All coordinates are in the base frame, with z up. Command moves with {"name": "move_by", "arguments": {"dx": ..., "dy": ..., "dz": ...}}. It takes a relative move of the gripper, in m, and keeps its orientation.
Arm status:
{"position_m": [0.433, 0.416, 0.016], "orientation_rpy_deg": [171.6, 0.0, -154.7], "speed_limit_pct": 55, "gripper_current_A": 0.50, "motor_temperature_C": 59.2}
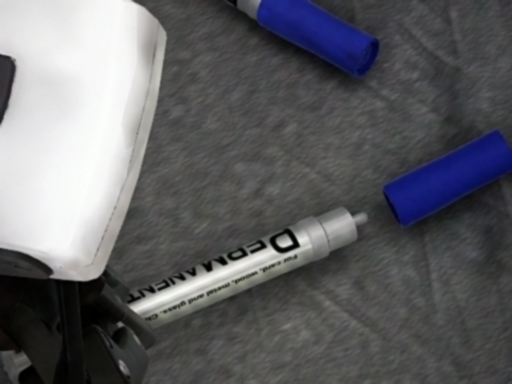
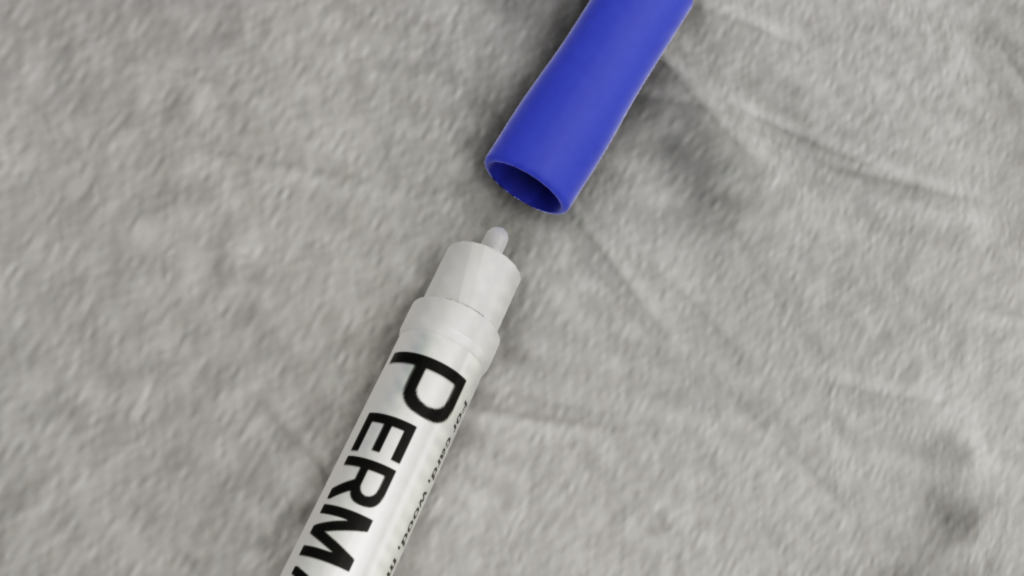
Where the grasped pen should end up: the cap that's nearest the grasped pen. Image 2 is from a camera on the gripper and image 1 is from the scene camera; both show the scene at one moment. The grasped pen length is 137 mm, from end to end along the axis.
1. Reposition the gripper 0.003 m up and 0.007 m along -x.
{"name": "move_by", "arguments": {"dx": -0.007, "dy": 0.000, "dz": 0.003}}
